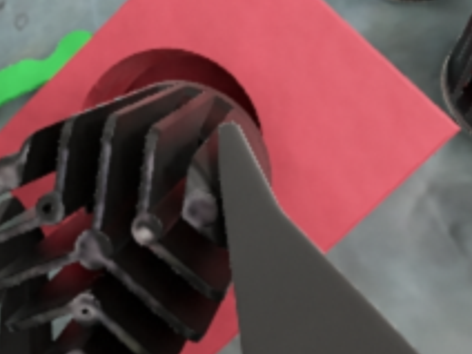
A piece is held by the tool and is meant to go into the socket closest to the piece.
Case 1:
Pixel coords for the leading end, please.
(178, 173)

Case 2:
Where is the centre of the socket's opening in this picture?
(165, 144)

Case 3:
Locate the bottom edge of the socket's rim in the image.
(166, 245)

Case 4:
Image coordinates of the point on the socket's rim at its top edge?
(164, 47)

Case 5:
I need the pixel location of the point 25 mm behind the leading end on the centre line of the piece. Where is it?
(158, 190)

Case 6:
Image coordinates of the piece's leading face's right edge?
(272, 175)

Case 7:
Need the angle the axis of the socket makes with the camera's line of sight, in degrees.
14

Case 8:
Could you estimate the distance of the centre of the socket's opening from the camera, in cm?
19.3 cm

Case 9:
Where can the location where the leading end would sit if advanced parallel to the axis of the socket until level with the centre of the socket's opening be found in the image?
(179, 172)

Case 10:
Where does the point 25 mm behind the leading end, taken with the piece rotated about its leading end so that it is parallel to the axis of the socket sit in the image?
(155, 184)

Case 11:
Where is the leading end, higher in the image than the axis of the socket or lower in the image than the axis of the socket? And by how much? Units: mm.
7.3 mm lower

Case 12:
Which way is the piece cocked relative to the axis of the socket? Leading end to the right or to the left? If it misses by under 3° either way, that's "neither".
neither

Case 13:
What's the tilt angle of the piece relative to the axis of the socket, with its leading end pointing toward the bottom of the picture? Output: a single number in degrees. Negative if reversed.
-3
